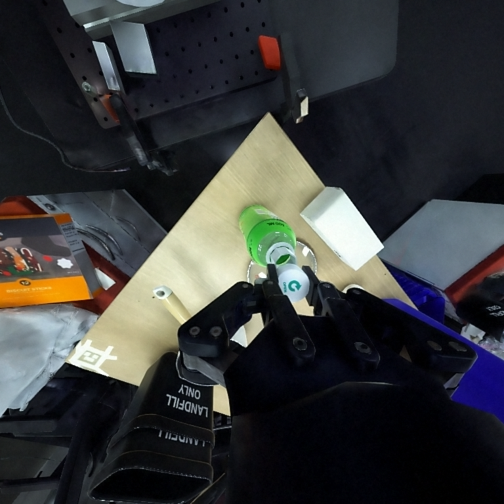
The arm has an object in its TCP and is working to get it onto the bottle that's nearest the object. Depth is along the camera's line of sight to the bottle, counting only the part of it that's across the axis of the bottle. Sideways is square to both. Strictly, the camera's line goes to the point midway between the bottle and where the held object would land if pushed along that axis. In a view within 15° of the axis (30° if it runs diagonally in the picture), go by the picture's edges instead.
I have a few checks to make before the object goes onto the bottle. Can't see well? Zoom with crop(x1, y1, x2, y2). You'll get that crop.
crop(220, 230, 320, 330)
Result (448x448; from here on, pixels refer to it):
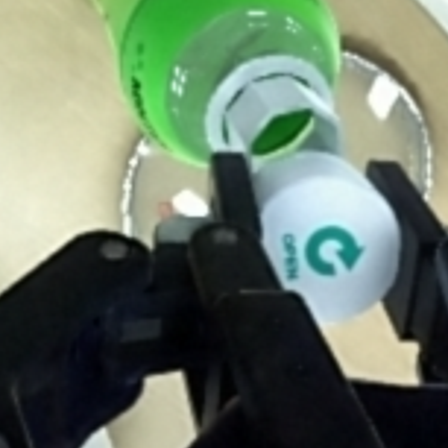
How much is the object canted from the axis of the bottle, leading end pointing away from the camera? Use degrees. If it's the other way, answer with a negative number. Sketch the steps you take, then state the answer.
Leading end at [305, 217]
20 mm back along its center line: [324, 250]
If it were straight, that would be at [340, 272]
The difference has a component of 24.5 px closer to the camera
At about 4.19 px/mm, that's 24.5 / 4.19 = 5.8 mm
Its back end leans asin(5.8 / 20) = 17° that way, so its leading end points farther from the camera
So: 17
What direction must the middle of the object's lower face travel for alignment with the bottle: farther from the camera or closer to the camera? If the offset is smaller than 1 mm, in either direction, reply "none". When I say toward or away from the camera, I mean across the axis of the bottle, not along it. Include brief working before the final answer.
Leading end at [305, 217], bottle at [295, 152]
Gap along the axis ≈ 12.9 mm
Pushed straight on, it lands at [286, 188]
Its miss has a component of 25.5 px farther from the camera
Scale that way ≈ 3.71 px/mm
Offset = 25.5 / 3.71 = 6.9 mm
So: closer
